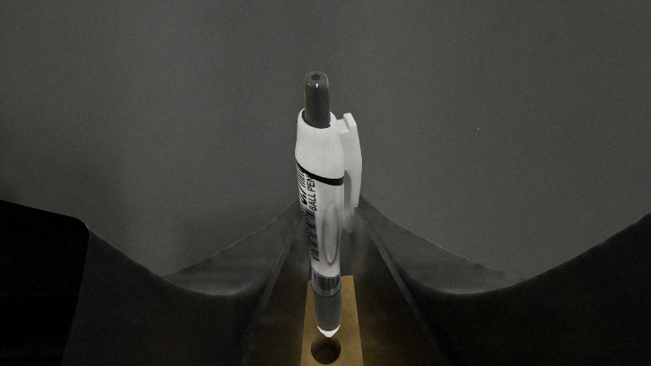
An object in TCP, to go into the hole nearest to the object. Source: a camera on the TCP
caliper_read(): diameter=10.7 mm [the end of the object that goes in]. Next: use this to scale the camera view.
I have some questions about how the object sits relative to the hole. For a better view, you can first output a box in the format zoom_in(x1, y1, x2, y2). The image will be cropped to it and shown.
zoom_in(270, 256, 380, 366)
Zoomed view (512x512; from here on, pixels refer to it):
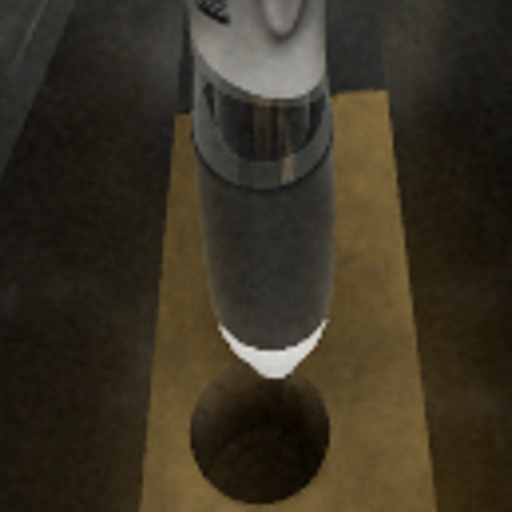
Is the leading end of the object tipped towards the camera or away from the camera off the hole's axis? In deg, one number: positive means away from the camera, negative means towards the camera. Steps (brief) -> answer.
Leading end at (274, 357)
50 mm back along its center line: (263, 143)
If it were straight, that would be at (248, 140)
The difference has a component of 5.1 px towards the camera
At about 12.73 px/mm, that's 5.1 / 12.73 = 0.4 mm
Its tail end leans asin(0.4 / 50) = 0° that way
=> 0
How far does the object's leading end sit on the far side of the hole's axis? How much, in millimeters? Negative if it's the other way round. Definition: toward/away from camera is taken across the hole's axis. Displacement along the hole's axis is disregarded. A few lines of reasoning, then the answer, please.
Leading end at (274, 357), hole at (259, 430)
Gap along the axis ≈ 0.1 mm
Pushed straight in, it lands at (274, 358)
Its miss has a component of 69.6 px away from the camera
Scale that way ≈ 10.91 px/mm
Offset = 69.6 / 10.91 = 6.4 mm
=> 6.4
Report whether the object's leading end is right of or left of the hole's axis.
Right
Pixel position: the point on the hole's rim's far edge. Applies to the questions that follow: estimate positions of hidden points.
(250, 360)
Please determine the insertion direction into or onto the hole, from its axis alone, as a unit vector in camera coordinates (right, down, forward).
[0.05, 0.61, 0.79]
